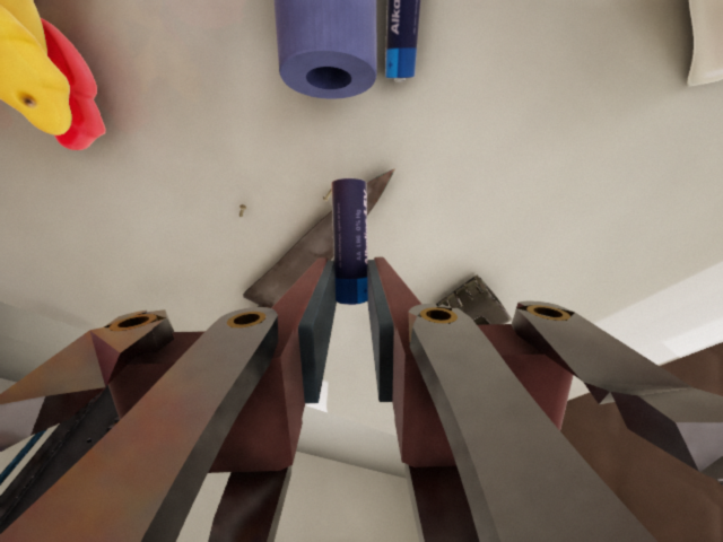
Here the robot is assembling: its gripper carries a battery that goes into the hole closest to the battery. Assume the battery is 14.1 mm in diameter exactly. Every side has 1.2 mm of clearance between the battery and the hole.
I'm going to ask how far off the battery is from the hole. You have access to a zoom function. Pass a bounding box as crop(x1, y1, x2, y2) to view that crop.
crop(130, 0, 470, 340)
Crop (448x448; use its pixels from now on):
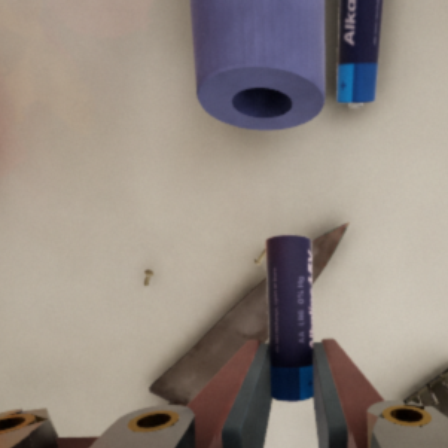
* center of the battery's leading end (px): (288, 239)
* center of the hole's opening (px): (262, 104)
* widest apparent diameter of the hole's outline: 60 px
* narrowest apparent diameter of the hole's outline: 30 px
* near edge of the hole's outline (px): (260, 87)
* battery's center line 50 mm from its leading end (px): (292, 400)
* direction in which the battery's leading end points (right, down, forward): [-0.02, -0.99, -0.13]
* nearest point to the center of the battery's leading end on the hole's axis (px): (267, 239)
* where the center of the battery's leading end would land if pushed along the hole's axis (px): (285, 107)
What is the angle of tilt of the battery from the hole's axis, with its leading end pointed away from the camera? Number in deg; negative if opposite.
5
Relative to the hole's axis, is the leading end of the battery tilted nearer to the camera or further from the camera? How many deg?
further, 5°
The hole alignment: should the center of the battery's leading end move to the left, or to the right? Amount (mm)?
left, 6.3 mm
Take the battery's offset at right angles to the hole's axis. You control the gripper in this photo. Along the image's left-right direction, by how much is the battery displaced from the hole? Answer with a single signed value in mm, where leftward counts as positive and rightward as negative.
-6.3 mm
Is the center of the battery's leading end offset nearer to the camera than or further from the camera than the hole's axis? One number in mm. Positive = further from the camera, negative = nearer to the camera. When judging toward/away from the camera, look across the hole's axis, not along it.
1.4
